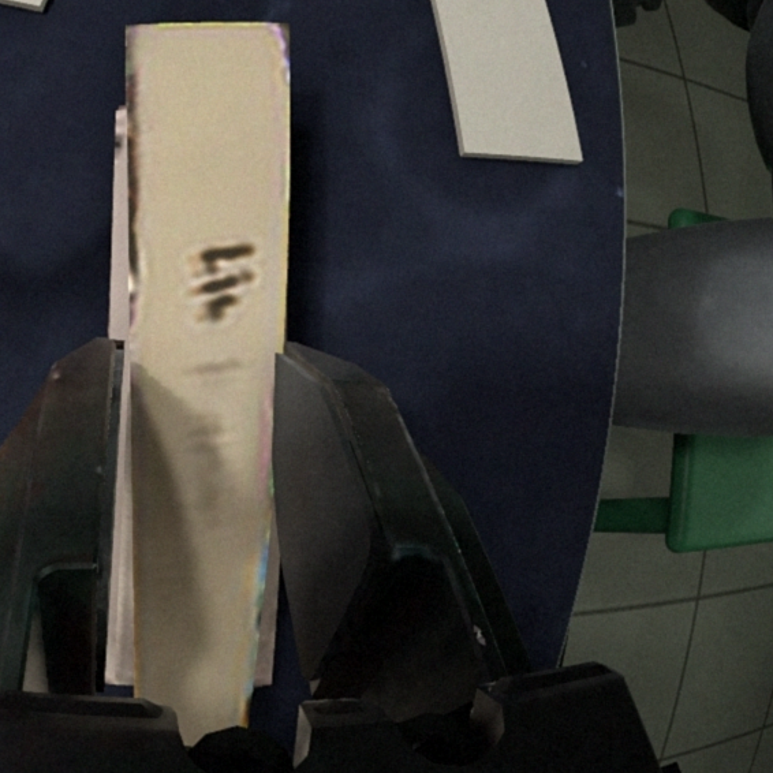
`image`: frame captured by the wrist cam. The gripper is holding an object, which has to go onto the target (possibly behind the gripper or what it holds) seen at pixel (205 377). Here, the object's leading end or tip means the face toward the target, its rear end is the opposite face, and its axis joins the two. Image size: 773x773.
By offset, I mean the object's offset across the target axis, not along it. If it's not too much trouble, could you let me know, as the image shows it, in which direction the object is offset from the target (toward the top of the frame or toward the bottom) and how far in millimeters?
Toward the bottom of the frame, 1.2 mm

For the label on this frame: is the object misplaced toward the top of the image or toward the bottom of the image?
Bottom

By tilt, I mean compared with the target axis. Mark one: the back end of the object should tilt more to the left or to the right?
left

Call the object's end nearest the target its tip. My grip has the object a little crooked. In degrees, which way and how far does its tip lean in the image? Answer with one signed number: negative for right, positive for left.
3.4°

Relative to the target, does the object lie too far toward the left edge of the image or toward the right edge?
It lies too far toward the left edge.

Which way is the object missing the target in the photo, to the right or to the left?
It's missing it to the left.

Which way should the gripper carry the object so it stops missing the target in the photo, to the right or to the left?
It should carry it to the right.
